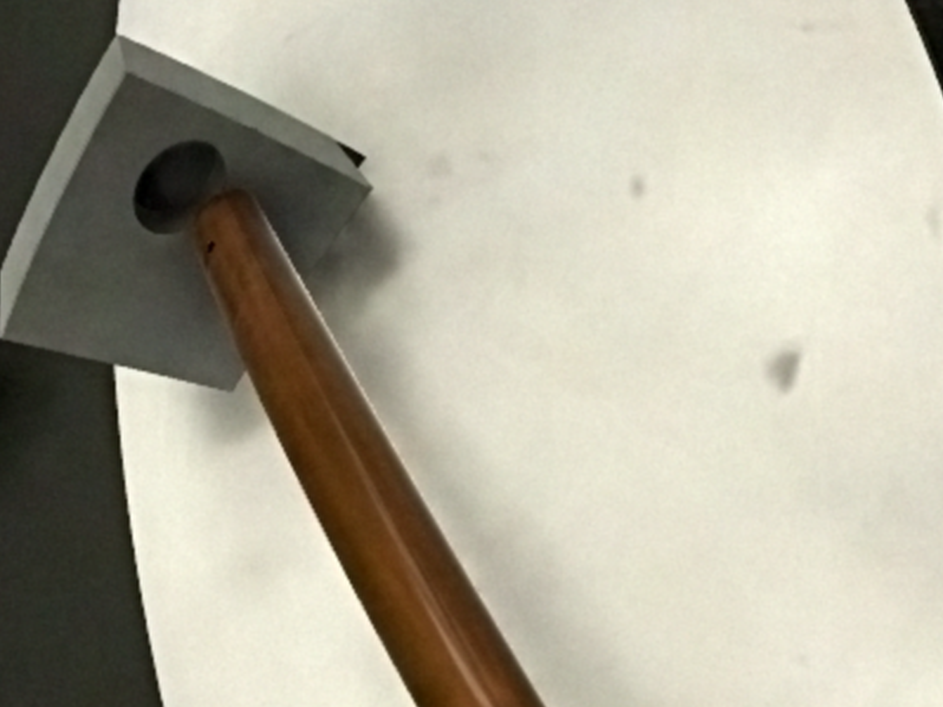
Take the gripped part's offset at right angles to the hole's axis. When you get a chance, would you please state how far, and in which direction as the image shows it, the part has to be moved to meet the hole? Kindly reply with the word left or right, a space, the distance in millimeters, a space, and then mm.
left 6 mm
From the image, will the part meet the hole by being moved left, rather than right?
Yes
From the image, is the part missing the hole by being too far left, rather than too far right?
No
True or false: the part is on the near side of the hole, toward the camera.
False
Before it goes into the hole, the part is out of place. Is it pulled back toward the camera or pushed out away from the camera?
Pushed out
